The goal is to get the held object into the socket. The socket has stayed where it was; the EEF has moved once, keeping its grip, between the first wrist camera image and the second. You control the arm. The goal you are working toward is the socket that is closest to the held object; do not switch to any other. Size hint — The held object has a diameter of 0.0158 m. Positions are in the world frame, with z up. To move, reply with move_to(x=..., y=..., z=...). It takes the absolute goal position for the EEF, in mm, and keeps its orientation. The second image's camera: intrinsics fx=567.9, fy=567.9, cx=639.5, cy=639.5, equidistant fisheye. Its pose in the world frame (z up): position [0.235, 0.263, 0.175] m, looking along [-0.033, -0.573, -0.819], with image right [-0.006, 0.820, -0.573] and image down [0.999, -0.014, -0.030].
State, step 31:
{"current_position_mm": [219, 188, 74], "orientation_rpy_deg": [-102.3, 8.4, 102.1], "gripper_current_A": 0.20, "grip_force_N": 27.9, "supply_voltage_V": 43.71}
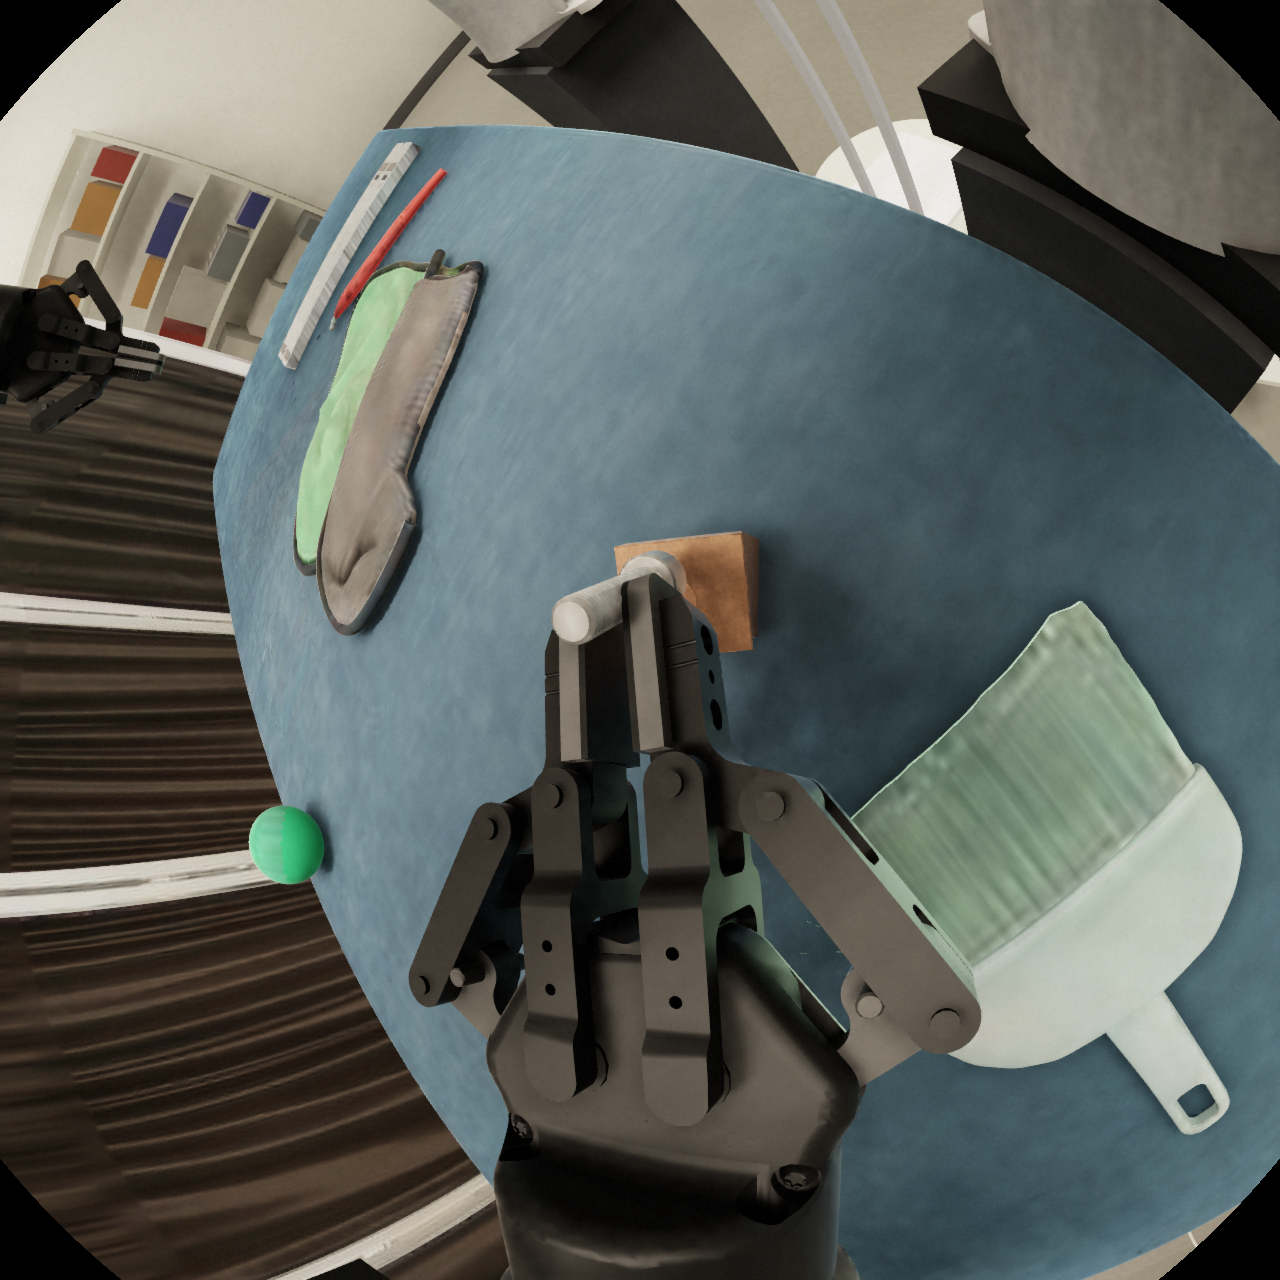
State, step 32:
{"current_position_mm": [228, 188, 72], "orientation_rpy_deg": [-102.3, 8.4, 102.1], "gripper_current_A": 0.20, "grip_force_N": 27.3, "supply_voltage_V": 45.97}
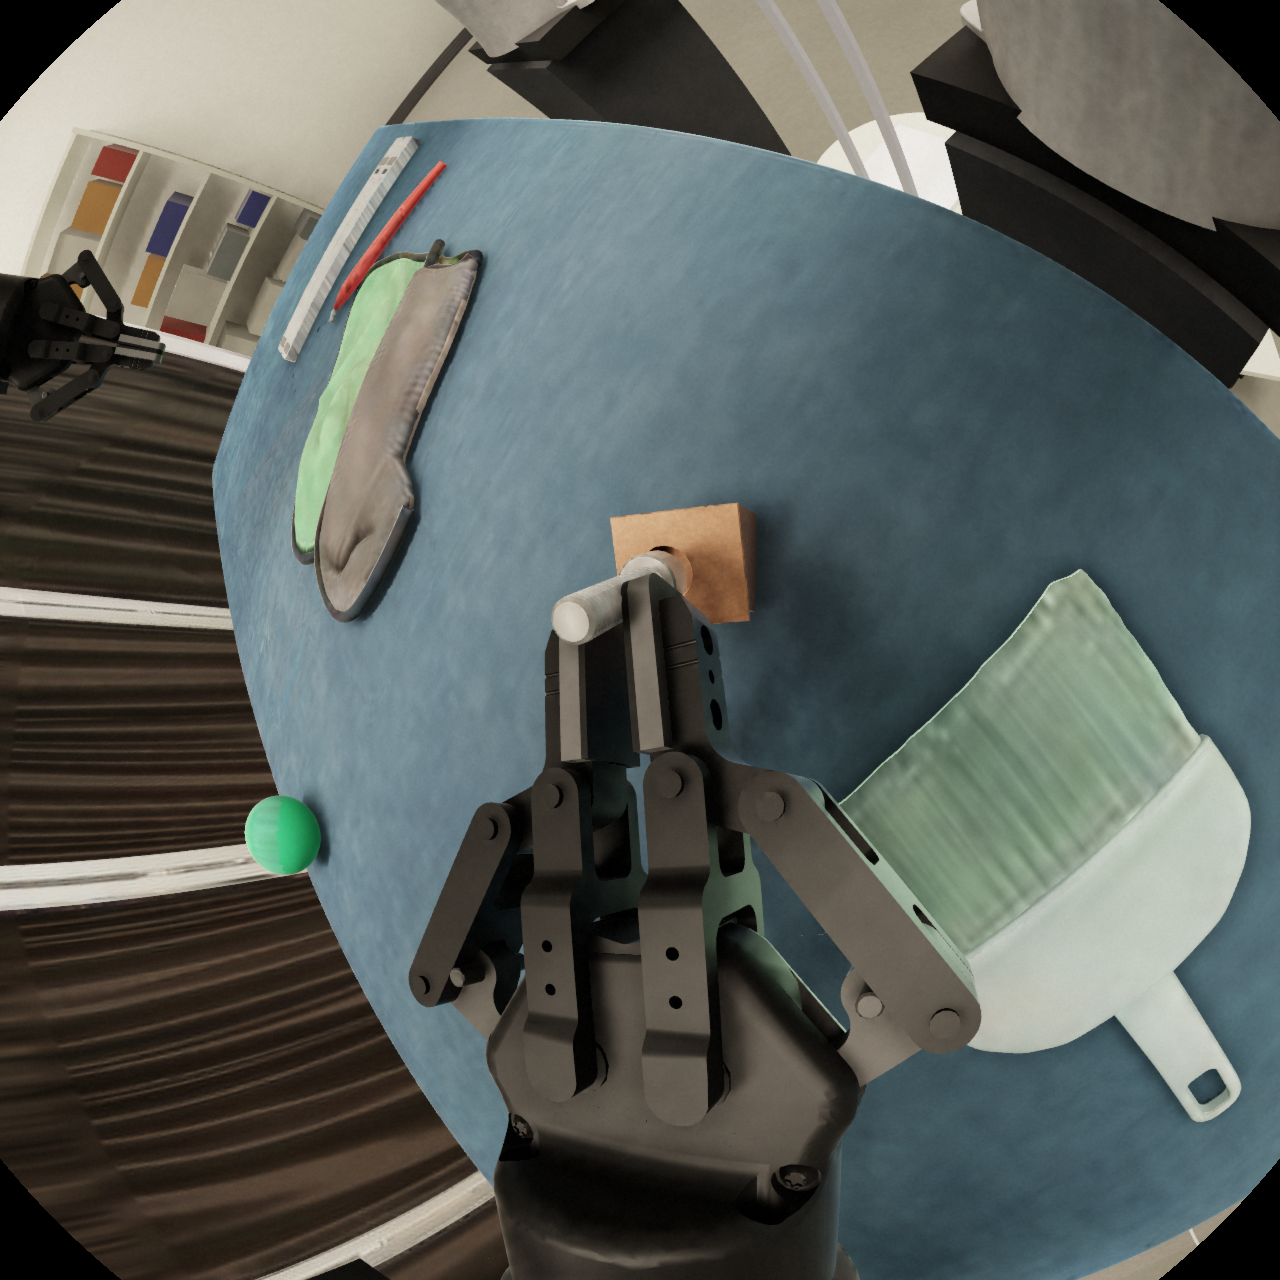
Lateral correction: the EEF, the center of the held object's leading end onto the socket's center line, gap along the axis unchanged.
move_to(x=228, y=188, z=72)
